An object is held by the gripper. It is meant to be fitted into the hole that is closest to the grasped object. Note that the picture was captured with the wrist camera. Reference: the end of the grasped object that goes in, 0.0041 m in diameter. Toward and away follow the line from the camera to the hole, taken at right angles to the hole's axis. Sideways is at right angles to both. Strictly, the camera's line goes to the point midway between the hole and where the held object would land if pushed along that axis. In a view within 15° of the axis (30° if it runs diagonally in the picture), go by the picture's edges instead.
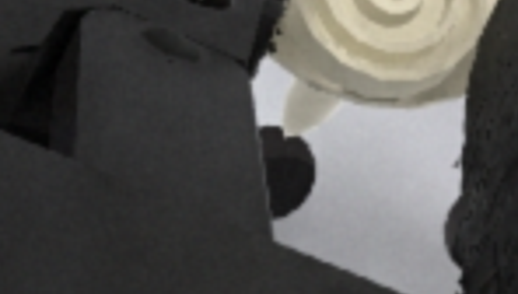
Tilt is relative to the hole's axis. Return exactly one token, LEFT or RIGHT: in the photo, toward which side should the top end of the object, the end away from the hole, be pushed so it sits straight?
LEFT
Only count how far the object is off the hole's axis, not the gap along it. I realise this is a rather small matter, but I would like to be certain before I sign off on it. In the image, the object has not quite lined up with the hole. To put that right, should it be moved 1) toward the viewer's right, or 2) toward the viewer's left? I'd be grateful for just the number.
2
